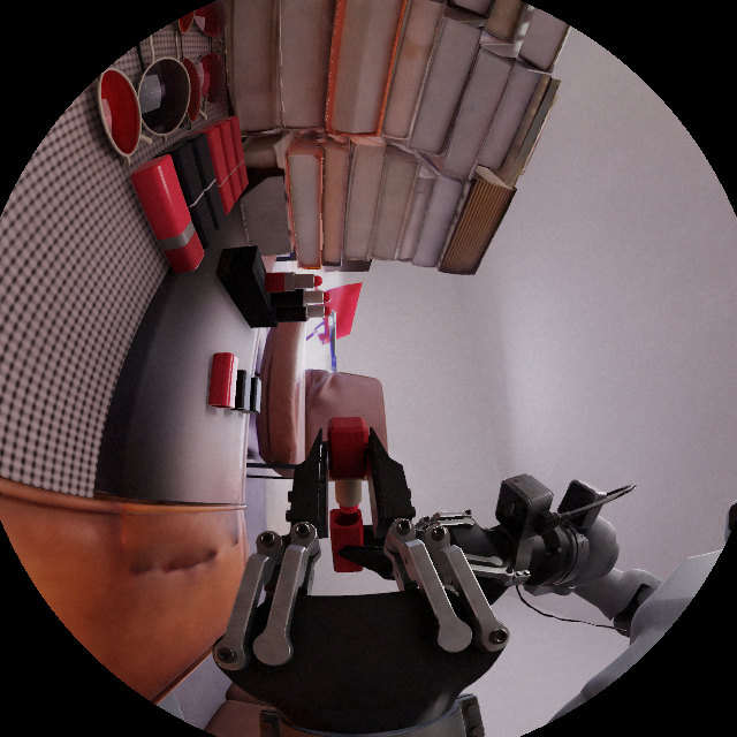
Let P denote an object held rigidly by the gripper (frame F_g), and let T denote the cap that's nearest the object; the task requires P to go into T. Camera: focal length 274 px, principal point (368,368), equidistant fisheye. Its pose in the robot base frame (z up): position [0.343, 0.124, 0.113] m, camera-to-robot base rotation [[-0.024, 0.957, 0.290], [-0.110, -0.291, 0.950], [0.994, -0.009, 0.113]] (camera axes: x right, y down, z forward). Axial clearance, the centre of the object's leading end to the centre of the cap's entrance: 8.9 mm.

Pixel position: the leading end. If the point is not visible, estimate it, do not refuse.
(349,511)

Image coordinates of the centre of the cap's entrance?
(345,517)

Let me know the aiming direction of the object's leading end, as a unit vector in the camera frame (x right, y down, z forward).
[-0.01, 0.99, 0.14]

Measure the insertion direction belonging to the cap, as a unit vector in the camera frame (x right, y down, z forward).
[-0.01, 0.99, 0.14]

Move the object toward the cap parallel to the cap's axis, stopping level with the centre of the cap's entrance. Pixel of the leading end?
(349,522)

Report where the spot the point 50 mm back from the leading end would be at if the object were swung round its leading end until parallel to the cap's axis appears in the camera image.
(347,437)

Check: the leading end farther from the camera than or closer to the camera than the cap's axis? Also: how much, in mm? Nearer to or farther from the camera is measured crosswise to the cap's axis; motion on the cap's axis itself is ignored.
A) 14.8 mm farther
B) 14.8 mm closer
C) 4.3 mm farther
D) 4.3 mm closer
D

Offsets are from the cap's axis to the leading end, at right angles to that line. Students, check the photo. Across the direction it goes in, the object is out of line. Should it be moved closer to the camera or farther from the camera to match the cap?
Farther

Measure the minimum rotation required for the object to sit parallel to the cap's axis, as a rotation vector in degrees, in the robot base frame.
[0, 0, 0]

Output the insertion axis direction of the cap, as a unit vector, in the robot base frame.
[0.99, -0.15, 0.00]

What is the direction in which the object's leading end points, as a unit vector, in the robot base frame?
[0.99, -0.15, 0.00]

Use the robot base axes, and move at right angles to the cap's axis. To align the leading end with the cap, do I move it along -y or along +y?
+y

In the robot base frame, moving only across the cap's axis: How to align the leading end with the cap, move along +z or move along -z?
-z
